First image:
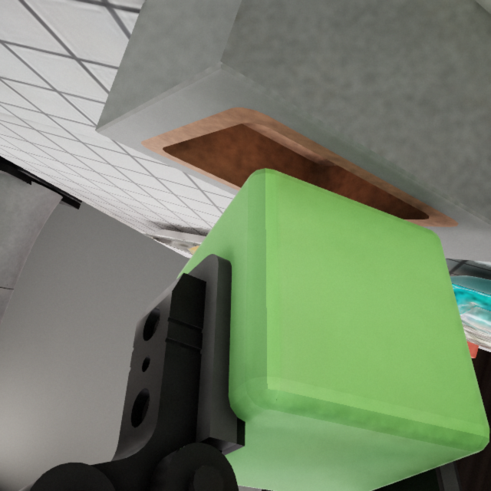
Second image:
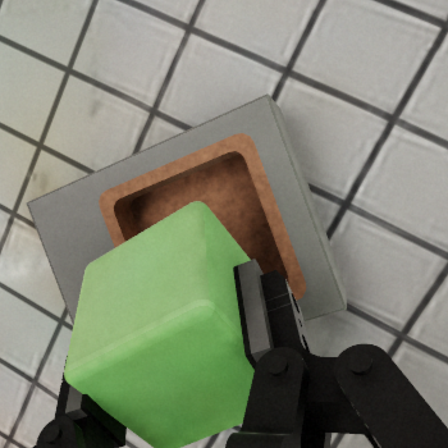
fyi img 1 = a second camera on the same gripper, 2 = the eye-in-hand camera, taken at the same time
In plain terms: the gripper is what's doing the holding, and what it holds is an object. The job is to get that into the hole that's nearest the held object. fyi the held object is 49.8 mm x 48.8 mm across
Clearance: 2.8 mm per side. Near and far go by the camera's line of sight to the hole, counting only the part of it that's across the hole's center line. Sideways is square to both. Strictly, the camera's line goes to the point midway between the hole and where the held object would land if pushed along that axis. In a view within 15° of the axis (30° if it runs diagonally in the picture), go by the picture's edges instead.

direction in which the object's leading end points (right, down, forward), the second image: [0.01, -0.63, 0.77]
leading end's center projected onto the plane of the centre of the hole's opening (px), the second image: (193, 268)

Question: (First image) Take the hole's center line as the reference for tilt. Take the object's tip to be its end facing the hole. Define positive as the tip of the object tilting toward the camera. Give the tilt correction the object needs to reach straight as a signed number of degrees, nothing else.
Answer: 31
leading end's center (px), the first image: (300, 253)

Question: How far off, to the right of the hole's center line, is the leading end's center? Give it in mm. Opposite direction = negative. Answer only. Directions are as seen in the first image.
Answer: 8.8

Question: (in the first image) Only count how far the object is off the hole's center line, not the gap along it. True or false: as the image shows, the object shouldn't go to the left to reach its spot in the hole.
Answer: False
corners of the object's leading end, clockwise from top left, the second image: (84, 264), (199, 195), (273, 286), (164, 340)
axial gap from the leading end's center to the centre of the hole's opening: 17.8 mm
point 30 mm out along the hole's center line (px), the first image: (252, 290)

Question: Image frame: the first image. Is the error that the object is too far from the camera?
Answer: No

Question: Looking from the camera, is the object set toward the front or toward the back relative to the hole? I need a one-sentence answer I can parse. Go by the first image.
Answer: It is set toward the front.
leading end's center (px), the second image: (180, 275)
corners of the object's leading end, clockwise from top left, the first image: (259, 159), (440, 229), (328, 318), (176, 275)

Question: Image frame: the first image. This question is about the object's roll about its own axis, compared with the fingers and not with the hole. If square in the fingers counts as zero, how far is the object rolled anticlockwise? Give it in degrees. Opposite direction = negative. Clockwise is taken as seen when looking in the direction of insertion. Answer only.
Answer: 9
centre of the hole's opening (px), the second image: (197, 243)
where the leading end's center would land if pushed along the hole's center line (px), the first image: (321, 187)

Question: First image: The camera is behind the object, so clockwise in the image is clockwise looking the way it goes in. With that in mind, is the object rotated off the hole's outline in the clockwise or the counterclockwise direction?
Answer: It's rotated off in the counterclockwise direction.

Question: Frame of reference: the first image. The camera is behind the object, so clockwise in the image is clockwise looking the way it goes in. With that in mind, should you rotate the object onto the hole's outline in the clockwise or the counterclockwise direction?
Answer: Rotate it in the clockwise direction.
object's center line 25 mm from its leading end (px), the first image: (305, 343)
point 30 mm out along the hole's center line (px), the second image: (174, 252)
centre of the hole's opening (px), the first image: (287, 181)

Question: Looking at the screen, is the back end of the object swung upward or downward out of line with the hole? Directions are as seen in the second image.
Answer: downward
